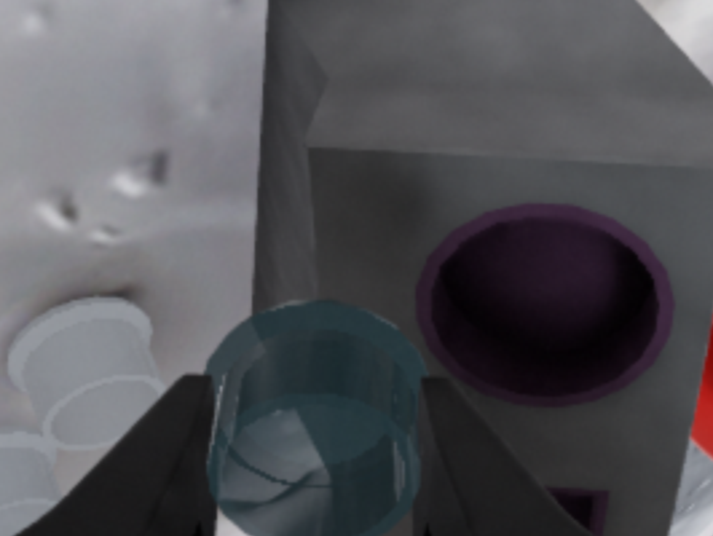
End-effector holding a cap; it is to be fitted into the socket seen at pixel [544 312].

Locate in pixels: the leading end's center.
[316, 392]
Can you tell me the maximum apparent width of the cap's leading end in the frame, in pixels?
231 px
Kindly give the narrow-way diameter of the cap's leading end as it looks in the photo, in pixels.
184 px
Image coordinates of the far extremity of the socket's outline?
[522, 395]
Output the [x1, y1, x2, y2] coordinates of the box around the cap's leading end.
[201, 294, 431, 479]
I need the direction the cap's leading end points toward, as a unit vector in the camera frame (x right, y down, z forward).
[0.03, -0.45, 0.89]
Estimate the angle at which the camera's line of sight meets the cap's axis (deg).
36°
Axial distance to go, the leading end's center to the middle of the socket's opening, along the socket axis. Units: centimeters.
1.28 cm
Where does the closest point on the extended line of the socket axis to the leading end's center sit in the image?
[538, 395]
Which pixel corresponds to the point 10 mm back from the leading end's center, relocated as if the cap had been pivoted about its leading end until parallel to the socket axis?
[295, 464]
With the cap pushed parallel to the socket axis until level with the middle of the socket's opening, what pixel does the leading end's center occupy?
[340, 312]
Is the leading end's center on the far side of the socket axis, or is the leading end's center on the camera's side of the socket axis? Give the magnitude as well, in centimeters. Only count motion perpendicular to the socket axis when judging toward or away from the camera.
far side, 0.49 cm
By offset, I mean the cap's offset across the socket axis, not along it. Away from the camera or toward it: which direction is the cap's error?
Away from the camera.
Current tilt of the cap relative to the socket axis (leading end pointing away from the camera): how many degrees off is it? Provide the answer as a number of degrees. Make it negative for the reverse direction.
8
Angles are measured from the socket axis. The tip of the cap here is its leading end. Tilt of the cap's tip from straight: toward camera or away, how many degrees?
Away, 8°
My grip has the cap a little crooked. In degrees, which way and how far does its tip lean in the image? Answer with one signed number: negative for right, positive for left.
10°
